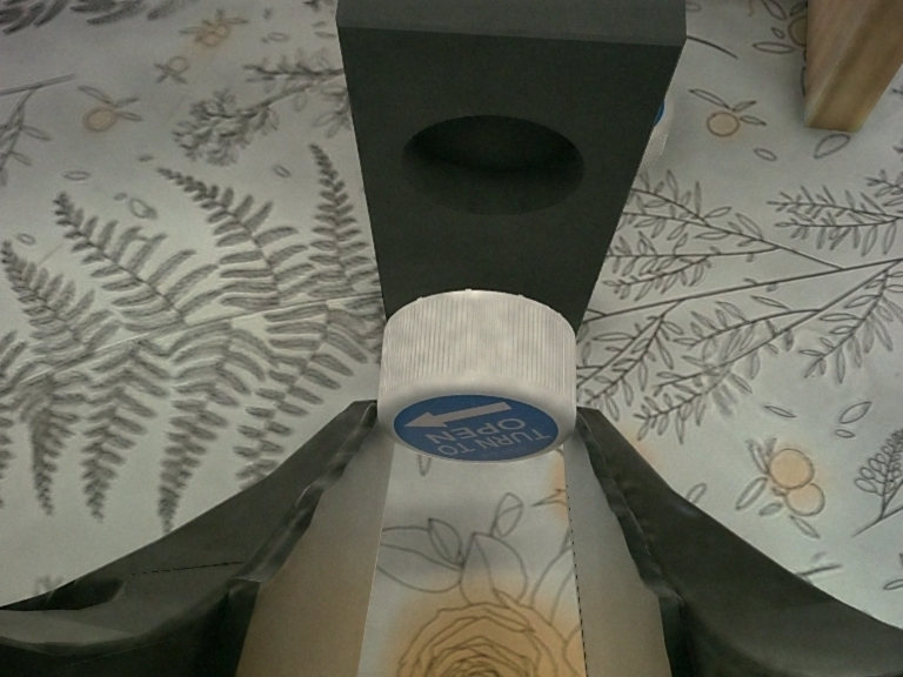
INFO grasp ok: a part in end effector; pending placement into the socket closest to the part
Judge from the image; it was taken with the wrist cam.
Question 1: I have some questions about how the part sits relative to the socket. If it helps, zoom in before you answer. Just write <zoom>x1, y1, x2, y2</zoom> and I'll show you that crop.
<zoom>260, 0, 790, 530</zoom>
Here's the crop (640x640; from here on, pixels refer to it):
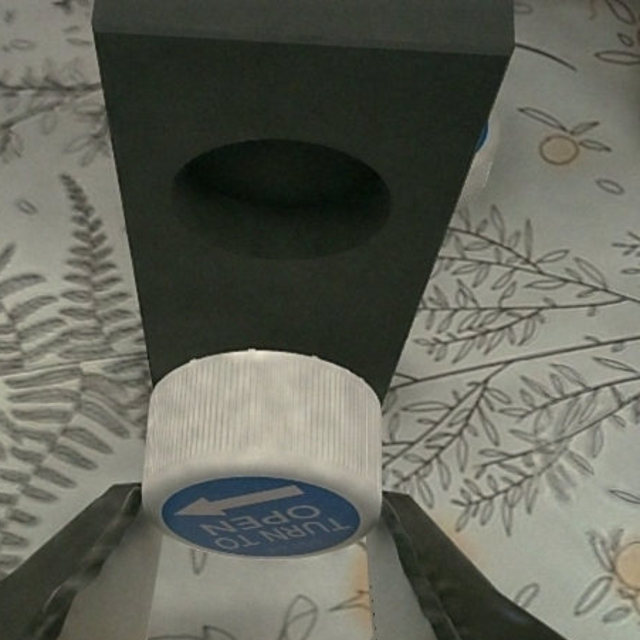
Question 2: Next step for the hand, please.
Swing the part's tail end 8 degrees farther from the camera, pivoting on its leading end. Then guide it straight in.
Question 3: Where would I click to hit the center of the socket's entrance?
(279, 205)
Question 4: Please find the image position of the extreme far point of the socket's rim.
(276, 259)
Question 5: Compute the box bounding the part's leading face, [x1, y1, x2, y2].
[150, 348, 380, 461]
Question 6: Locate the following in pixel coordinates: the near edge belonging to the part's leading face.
(268, 348)
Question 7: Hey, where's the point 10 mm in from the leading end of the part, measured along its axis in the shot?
(262, 479)
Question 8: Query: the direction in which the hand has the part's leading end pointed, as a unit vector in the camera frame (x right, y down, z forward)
[0.05, -0.87, 0.49]
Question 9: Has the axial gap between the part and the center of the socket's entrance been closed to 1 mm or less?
No
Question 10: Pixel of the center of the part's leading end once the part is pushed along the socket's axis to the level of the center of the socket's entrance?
(277, 204)
